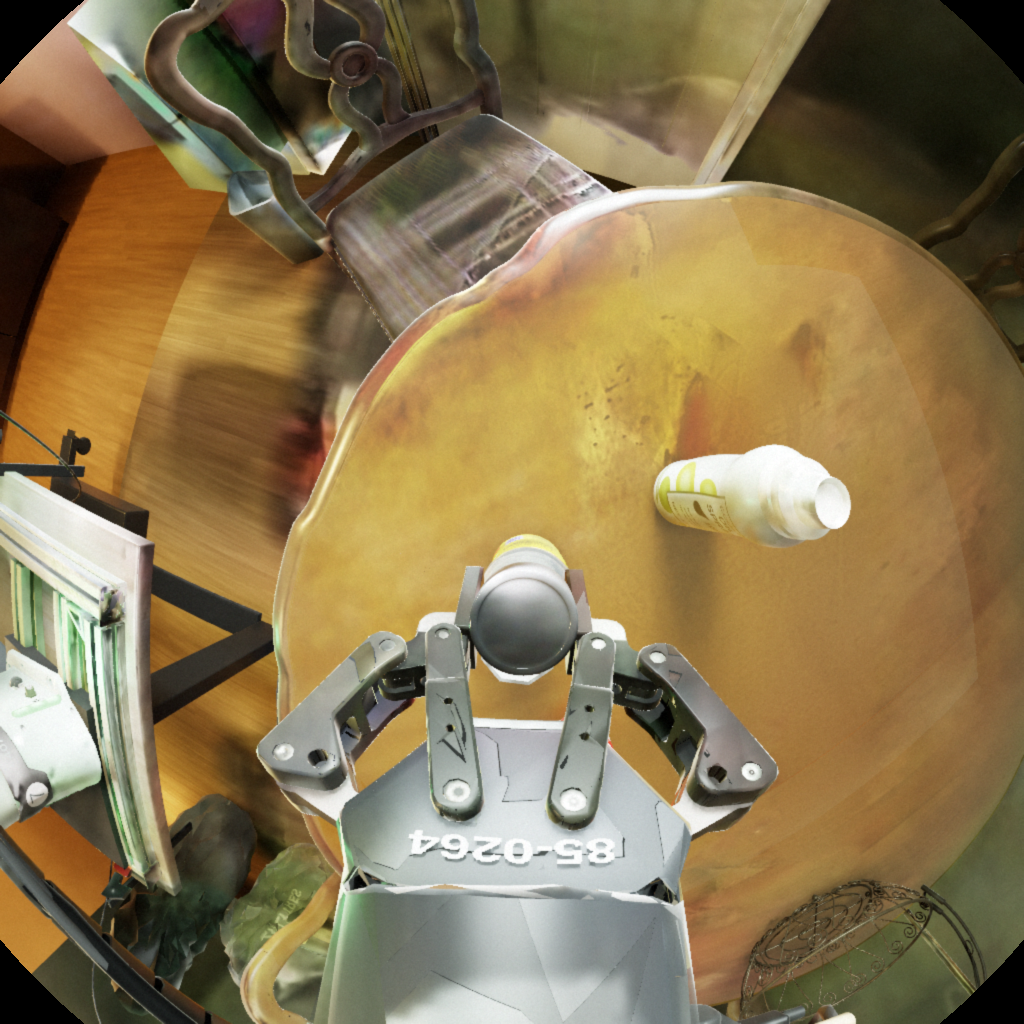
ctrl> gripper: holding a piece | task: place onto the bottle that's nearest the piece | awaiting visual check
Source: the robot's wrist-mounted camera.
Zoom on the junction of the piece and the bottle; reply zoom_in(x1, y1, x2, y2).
zoom_in(410, 490, 720, 800)
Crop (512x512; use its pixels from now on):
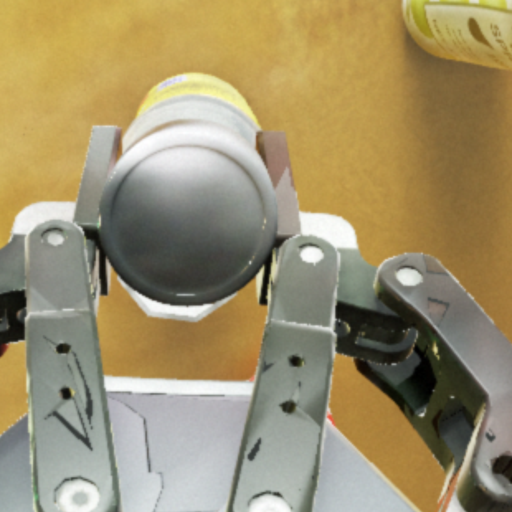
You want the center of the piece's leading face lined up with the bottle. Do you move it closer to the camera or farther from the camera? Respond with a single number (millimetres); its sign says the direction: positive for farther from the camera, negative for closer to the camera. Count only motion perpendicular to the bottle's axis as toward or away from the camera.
18.9
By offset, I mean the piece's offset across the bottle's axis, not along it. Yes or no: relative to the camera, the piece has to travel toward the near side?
No
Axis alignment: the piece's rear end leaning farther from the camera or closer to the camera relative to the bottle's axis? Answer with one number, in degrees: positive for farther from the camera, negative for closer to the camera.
0
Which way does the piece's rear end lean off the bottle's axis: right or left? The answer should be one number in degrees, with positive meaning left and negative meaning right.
0
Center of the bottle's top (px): [179, 265]
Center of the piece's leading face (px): [189, 198]
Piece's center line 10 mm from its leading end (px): [188, 211]
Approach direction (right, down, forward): [0.04, -0.05, 1.00]
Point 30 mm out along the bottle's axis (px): [175, 317]
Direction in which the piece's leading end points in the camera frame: [0.05, -0.05, 1.00]
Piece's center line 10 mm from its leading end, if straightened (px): [188, 211]
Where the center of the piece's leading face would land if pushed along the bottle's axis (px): [190, 187]
